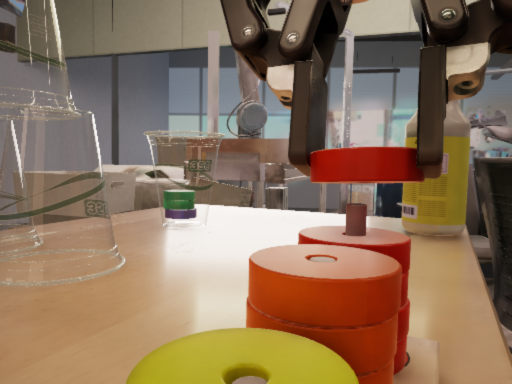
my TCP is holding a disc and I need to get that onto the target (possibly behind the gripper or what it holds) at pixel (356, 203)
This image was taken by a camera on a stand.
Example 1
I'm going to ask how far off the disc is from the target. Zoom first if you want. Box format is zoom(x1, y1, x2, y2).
zoom(260, 90, 430, 260)
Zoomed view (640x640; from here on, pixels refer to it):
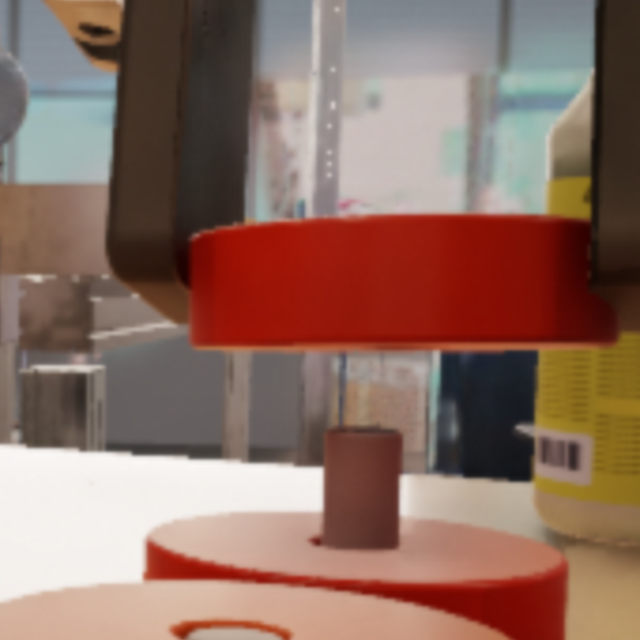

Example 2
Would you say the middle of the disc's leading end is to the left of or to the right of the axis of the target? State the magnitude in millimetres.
Right, 3 mm

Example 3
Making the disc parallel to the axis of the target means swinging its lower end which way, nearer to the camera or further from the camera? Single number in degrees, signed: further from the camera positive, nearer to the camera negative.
4

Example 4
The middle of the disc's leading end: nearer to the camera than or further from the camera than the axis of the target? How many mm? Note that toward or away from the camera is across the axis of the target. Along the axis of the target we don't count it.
Unclear from this view: probably between 5 mm nearer and 10 mm further. A closer look or another angle would help.

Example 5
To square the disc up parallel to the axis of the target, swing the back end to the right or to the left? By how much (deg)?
Right, 2°

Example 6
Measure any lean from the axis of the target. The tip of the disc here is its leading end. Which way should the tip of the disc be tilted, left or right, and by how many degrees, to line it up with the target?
Left, 2 degrees

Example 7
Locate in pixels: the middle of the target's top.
[364, 429]

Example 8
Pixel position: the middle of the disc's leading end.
[397, 348]

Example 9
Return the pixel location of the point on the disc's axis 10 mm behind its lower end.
[397, 237]

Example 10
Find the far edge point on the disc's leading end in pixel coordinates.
[395, 351]

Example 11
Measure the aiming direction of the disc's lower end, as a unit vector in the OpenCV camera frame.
[0.00, 1.00, 0.00]

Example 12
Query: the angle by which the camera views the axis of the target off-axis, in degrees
85°

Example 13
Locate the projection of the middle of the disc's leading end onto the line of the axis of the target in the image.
[366, 348]

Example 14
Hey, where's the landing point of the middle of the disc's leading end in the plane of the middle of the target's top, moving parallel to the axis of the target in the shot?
[394, 428]

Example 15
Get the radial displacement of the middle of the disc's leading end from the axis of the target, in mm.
3 mm
